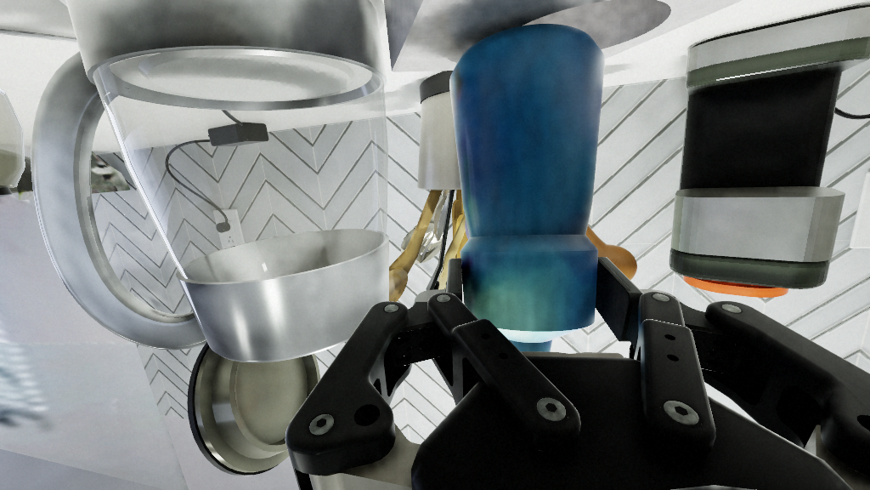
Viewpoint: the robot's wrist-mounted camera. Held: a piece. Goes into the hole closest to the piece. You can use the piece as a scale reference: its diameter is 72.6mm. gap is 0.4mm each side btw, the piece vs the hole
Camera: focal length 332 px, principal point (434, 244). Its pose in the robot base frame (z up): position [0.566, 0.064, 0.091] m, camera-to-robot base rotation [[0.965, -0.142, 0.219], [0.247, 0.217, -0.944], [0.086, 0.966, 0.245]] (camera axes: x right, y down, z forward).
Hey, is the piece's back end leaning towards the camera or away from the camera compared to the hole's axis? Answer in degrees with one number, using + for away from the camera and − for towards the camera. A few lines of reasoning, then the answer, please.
If it were straight, the piece would be seen about 78° from end-on
It's seen about 63° from end-on
Its back end leans 78 - 63 = 15° towards the camera, so its leading end points away from the camera
Answer: -15
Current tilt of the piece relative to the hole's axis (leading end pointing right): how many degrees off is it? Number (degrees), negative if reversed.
-1
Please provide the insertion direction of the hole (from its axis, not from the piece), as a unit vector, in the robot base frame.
[0.00, 0.00, -1.00]
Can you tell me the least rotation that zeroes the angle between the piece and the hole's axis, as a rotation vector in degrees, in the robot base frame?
[13, 7, 0]
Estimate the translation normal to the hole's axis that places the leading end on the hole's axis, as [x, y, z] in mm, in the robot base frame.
[23.5, 9.5, 0.0]
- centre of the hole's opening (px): (576, 35)
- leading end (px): (522, 68)
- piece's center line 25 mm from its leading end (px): (523, 119)
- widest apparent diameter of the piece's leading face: 148 px
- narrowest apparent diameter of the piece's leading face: 72 px
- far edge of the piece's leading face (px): (527, 97)
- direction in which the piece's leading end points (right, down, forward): [-0.02, -1.00, 0.00]
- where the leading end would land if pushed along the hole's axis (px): (522, 43)
